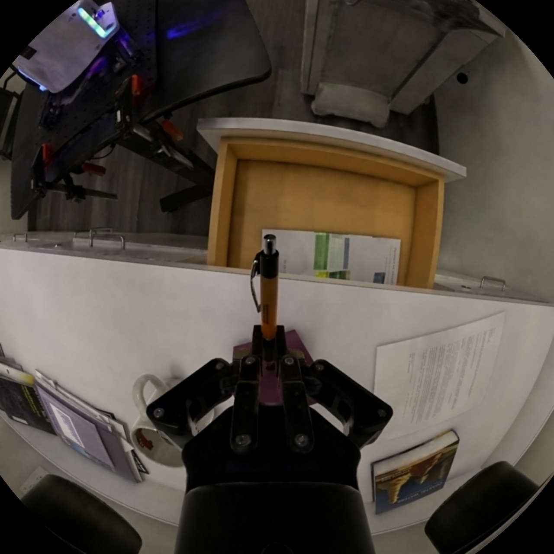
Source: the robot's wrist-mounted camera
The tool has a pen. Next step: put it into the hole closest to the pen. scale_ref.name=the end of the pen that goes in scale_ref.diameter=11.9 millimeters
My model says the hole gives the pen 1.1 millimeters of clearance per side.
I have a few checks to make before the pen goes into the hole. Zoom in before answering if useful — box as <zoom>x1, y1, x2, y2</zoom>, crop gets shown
<zoom>220, 310, 320, 410</zoom>
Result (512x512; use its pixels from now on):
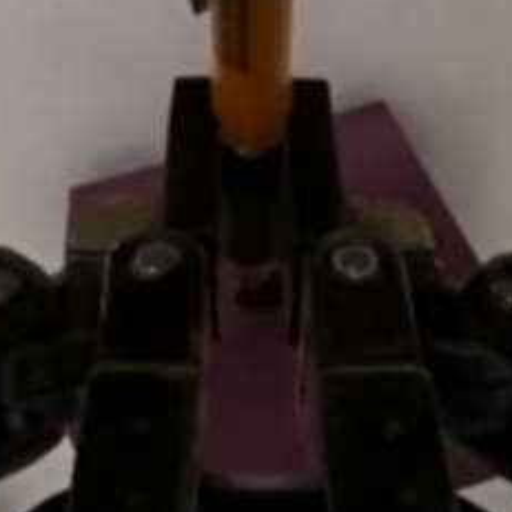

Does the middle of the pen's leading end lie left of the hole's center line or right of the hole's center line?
Left

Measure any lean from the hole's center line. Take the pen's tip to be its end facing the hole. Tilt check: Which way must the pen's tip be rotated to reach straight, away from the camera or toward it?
The tip must be rotated 34° toward the camera.

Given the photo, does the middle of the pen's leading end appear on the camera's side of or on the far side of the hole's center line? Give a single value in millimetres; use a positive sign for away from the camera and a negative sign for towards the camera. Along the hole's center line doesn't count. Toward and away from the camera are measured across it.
-2

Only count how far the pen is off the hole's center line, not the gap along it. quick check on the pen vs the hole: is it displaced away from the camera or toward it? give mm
toward the camera, 2 mm

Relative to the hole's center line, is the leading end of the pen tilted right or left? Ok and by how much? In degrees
Left, 8°

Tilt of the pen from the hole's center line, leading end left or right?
Left
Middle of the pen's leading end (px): (250, 282)
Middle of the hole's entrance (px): (270, 289)
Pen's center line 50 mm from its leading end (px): (251, 134)
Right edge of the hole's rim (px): (306, 278)
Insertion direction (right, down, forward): [0.25, 0.95, 0.17]
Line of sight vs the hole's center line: 59°
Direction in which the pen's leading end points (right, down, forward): [-0.03, 0.75, 0.66]
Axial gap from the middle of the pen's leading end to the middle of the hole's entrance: 4 mm
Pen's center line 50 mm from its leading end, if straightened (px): (174, 38)
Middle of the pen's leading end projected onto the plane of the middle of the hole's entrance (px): (256, 300)
